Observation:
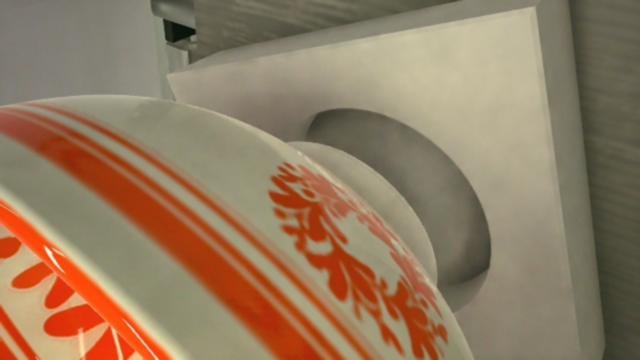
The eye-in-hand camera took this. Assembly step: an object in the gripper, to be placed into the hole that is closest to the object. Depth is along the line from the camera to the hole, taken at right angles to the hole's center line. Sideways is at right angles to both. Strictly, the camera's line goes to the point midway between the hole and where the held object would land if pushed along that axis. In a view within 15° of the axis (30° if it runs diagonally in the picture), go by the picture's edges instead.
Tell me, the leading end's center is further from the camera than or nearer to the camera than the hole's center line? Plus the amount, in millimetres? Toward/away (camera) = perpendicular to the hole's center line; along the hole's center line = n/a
Further, 5.9 mm
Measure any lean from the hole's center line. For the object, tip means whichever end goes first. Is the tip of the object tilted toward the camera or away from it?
toward
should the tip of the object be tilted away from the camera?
yes
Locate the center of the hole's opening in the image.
(369, 222)
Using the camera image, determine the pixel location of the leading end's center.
(339, 234)
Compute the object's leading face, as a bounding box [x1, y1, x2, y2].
[256, 138, 440, 318]
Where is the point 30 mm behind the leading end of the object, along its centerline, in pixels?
(250, 328)
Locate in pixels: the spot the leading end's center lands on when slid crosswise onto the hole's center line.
(362, 230)
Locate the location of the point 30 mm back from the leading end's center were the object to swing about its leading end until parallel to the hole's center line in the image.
(255, 321)
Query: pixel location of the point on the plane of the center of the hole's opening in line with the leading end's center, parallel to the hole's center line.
(347, 226)
